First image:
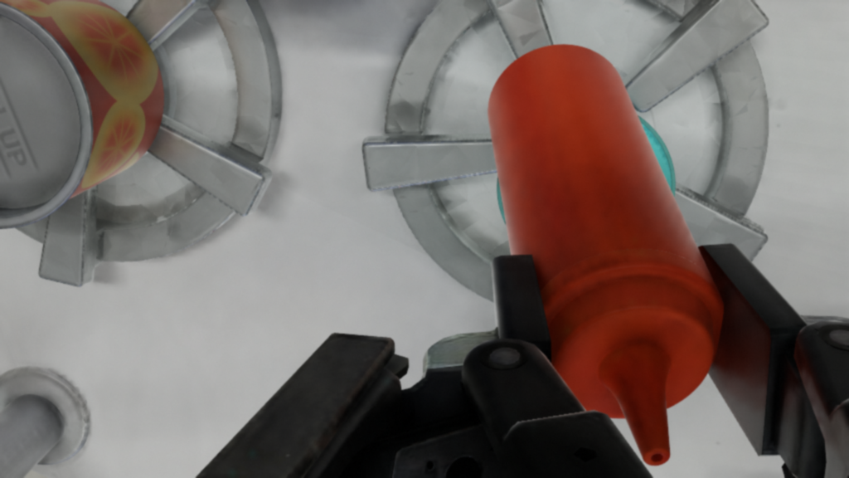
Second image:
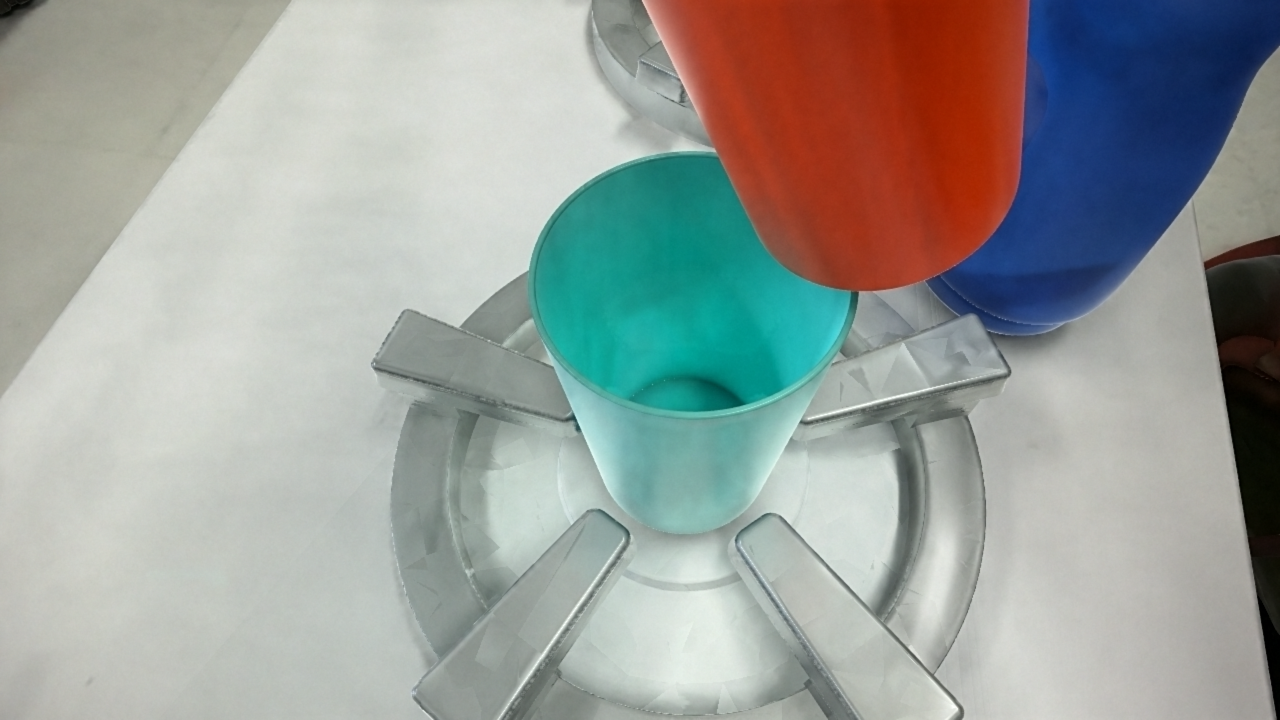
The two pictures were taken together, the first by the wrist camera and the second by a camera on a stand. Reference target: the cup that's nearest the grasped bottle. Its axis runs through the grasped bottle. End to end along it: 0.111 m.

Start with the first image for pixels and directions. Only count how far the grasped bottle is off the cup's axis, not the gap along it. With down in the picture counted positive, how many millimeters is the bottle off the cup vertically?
-24 mm
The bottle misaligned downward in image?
No
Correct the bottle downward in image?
Yes
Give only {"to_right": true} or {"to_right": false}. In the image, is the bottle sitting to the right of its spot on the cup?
{"to_right": false}
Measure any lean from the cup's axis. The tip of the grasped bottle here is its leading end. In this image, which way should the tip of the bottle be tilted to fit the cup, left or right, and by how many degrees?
Right, 7 degrees
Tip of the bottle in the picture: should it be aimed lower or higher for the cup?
lower
